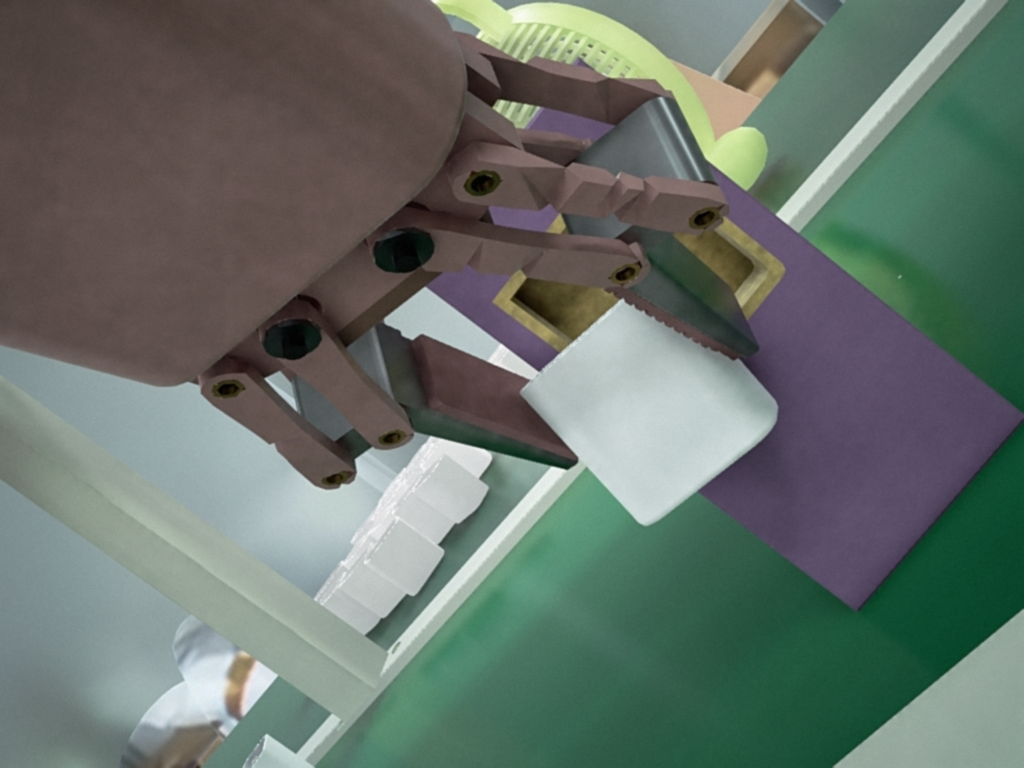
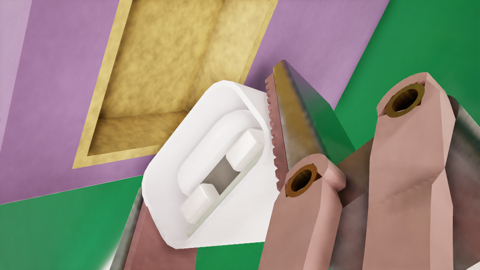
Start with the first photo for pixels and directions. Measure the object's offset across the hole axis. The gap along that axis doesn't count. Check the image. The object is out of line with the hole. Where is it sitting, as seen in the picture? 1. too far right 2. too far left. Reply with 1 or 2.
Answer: 1
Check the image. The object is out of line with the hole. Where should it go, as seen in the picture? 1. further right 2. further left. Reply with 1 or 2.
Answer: 2
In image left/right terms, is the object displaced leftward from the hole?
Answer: No
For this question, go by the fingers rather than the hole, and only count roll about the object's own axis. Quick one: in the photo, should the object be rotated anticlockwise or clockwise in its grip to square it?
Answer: It should be rotated clockwise in its grip.
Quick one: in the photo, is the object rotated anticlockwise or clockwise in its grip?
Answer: It's rotated anticlockwise in its grip.
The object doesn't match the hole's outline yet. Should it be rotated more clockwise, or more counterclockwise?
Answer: It should be rotated more counterclockwise.
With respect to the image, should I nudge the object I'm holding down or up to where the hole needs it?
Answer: up
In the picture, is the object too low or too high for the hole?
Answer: It's too low in the picture.
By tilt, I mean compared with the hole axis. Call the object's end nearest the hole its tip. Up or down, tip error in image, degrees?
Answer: Up 4°
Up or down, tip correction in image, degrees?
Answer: Down 4°
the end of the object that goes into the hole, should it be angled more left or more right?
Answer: left
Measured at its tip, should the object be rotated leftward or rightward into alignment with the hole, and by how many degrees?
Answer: Leftward, 15°
